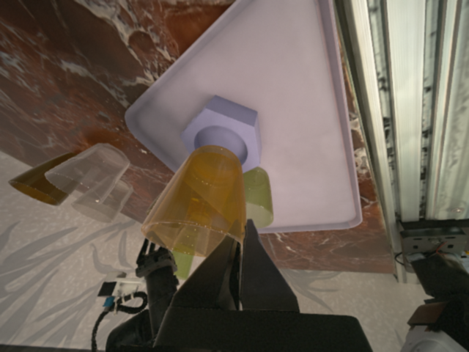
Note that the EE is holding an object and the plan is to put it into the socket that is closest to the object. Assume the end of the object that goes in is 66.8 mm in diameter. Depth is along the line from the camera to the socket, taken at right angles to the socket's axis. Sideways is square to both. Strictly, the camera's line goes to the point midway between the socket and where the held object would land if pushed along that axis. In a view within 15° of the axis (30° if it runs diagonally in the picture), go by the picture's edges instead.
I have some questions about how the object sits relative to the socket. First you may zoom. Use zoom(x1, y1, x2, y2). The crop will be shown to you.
zoom(160, 80, 330, 250)
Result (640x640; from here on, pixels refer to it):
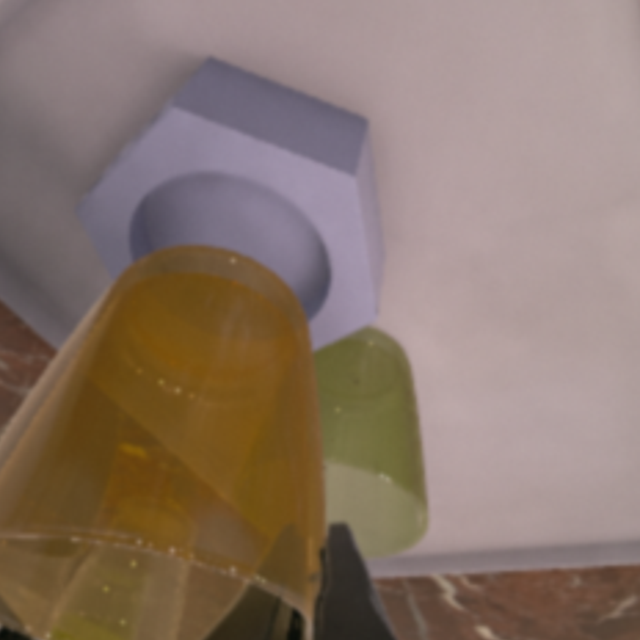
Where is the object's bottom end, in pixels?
[212, 317]
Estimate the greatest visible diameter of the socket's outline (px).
211 px
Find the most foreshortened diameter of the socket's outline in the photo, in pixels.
158 px
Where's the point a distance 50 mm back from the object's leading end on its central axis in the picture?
[177, 450]
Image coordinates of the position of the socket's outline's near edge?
[263, 184]
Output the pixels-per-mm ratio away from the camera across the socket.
2.3
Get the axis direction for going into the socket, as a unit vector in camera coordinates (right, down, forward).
[0.20, -0.72, 0.66]
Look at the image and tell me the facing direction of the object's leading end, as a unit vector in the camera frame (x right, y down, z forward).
[0.10, -0.75, 0.65]
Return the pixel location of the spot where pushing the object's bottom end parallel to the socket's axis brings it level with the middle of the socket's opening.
[227, 280]
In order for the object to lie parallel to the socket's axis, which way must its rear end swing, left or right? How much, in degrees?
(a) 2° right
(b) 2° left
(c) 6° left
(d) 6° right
c
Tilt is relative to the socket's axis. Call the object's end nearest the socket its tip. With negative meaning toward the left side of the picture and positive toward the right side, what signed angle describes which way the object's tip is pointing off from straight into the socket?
-6°
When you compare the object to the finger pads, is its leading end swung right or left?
Right
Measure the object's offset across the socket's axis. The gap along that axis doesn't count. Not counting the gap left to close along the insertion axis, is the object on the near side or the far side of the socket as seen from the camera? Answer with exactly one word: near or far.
far
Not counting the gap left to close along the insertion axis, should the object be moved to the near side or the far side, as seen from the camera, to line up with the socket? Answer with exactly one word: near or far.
near
